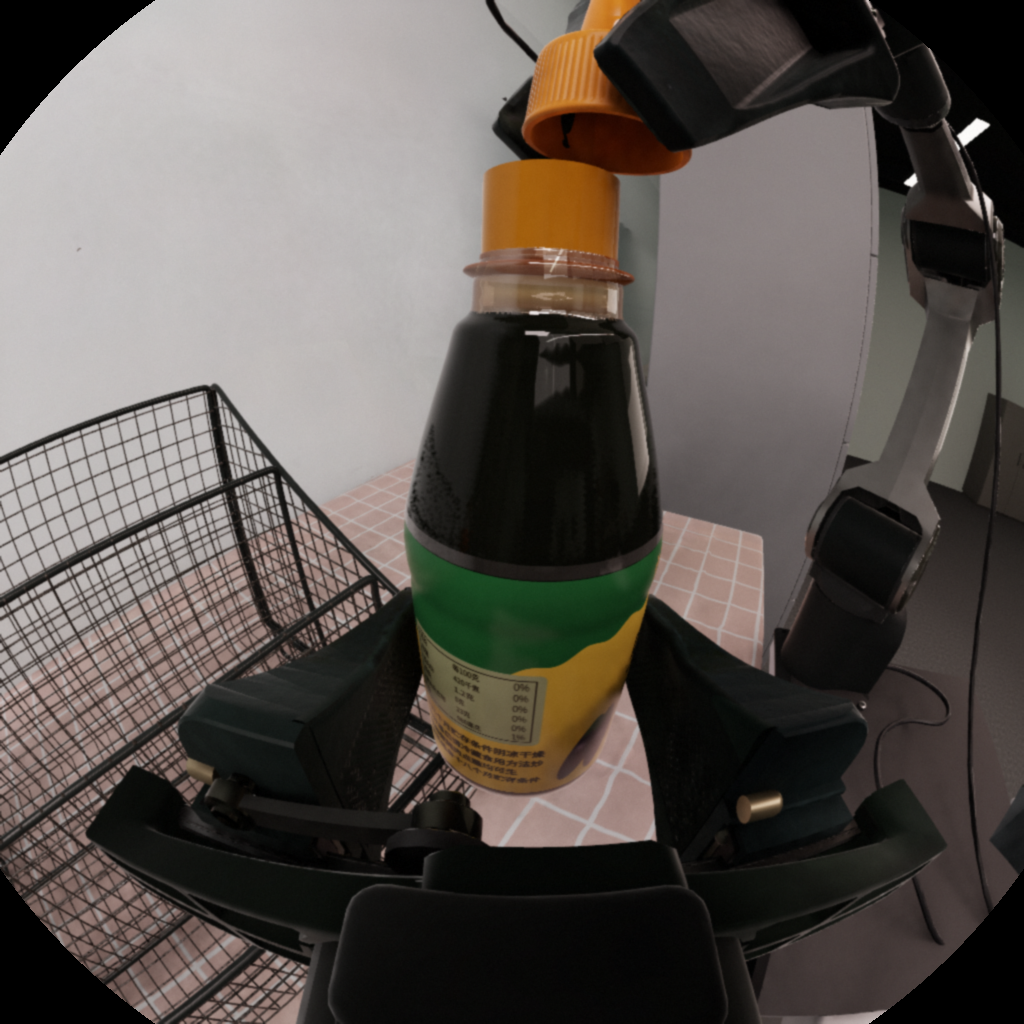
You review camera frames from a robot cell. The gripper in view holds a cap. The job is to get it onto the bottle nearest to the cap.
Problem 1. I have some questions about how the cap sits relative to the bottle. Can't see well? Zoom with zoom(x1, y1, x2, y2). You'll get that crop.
zoom(310, 0, 750, 440)
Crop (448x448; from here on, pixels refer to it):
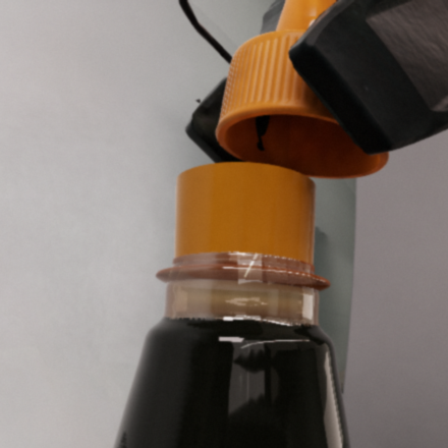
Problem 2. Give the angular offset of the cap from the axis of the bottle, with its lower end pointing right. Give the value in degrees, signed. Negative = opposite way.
-5
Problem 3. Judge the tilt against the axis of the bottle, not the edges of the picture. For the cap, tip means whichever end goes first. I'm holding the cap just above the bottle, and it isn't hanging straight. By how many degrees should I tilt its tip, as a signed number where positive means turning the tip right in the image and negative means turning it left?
5°
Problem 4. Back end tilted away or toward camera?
away
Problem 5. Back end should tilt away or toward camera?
toward
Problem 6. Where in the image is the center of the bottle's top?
x=246, y=183
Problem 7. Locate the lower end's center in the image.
x=301, y=149
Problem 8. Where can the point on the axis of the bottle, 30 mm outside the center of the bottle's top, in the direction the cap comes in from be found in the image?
x=248, y=57
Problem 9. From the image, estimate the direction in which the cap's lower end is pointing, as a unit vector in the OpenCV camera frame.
[-0.12, 0.90, 0.43]
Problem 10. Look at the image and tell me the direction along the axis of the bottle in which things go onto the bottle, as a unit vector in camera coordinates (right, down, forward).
[-0.03, 0.89, 0.46]
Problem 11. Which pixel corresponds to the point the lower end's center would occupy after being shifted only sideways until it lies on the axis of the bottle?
x=246, y=146
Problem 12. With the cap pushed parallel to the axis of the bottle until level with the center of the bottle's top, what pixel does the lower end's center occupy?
x=301, y=187
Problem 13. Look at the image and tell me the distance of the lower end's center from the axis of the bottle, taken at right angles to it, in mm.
10.0 mm
